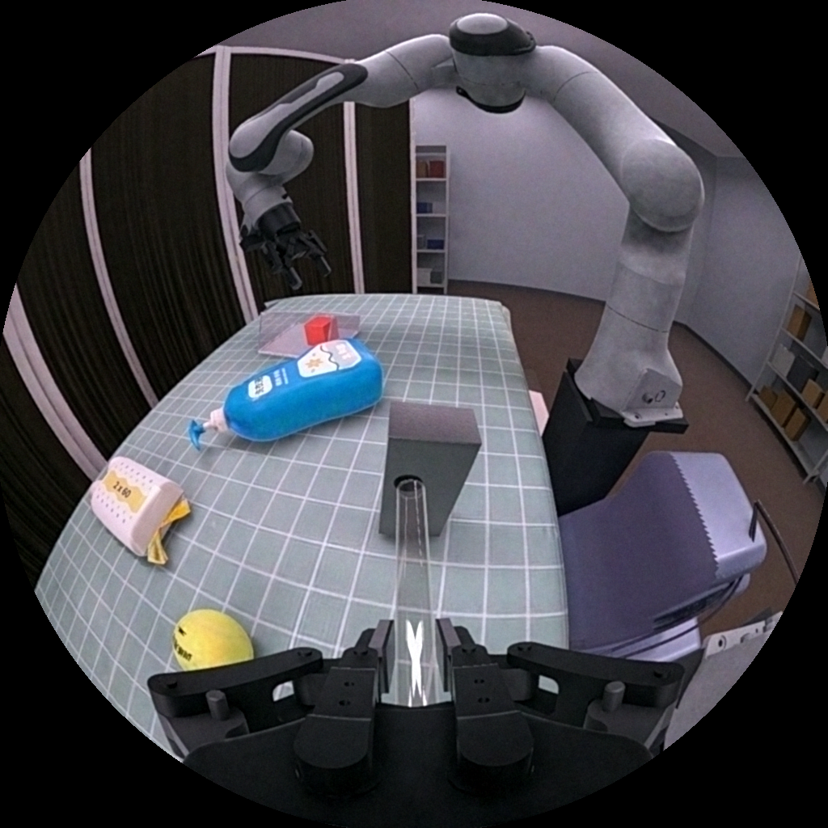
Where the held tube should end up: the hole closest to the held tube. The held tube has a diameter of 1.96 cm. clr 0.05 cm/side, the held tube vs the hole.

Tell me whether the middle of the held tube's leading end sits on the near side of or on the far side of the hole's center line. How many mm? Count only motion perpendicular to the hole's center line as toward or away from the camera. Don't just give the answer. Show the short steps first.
Leading end at (411,489), hole at (408,483)
Gap along the axis ≈ 4.7 mm
Pushed straight in, it lands at (411,483)
Its miss has a component of 0.2 px to the far side
Scale that way ≈ 0.83 px/mm
Offset = 0.2 / 0.83 = 0.2 mm
So: 0.2 mm to the far side
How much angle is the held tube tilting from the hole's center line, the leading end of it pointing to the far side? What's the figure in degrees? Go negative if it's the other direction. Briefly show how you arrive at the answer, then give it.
Leading end at (411,489)
50 mm back along its center line: (412,551)
If it were straight, that would be at (411,556)
The difference has a component of 3.8 px to the near side
At about 0.62 px/mm, that's 3.8 / 0.62 = 6.1 mm
Its rear end leans asin(6.1 / 50) = 7° that way, so its leading end points to the far side
So: 7
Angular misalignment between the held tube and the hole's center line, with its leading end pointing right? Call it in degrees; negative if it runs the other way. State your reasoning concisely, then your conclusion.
Leading end at (411,489)
50 mm back along its center line: (412,551)
If it were straight, that would be at (411,556)
The difference has a component of 0.8 px right
At about 1.71 px/mm, that's 0.8 / 1.71 = 0.5 mm
Its rear end leans asin(0.5 / 50) = 1° that way, so its leading end points left
So: -1
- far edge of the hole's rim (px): (408,491)
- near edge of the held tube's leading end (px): (411,479)
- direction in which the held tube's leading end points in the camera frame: [-0.03, -0.55, 0.84]
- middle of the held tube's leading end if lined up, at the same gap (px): (408,489)
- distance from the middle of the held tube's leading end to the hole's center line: 1.9 mm
